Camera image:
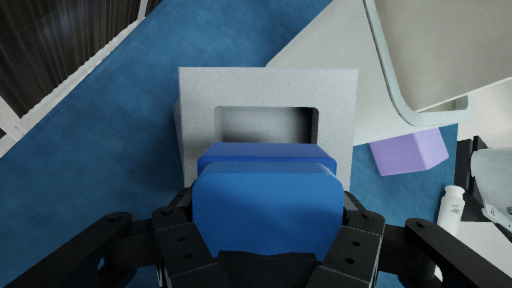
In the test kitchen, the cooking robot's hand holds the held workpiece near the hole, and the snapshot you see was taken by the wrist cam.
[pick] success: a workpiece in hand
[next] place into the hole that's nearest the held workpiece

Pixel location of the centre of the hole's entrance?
(264, 157)

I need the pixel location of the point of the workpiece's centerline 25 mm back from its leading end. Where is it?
(265, 212)

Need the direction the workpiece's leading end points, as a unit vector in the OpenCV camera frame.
[0.01, -0.19, 0.98]

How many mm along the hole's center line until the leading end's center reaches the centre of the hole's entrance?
Can't tell exactly from this far: probably 6 to 25 mm. A closer look would help.

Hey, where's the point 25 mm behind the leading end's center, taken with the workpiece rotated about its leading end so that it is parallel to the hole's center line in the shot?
(262, 213)

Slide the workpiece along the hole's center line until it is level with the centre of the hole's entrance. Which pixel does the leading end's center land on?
(265, 184)

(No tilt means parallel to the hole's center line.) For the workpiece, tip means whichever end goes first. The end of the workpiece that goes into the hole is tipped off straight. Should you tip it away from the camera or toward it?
toward

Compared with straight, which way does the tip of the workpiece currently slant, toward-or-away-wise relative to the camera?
Away from the camera

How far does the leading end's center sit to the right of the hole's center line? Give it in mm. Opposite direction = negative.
+3

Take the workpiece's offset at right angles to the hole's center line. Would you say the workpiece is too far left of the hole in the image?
No

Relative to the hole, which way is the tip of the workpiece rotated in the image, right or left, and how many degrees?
Left, 3 degrees

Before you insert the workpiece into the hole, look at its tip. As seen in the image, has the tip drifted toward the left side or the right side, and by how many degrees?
The left side, 3 degrees

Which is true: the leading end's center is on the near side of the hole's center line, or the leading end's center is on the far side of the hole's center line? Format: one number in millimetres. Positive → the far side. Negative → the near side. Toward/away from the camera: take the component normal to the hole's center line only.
+19

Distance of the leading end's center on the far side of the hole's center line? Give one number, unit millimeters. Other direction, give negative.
+19

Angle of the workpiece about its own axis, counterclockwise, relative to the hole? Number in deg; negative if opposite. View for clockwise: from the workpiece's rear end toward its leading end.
0
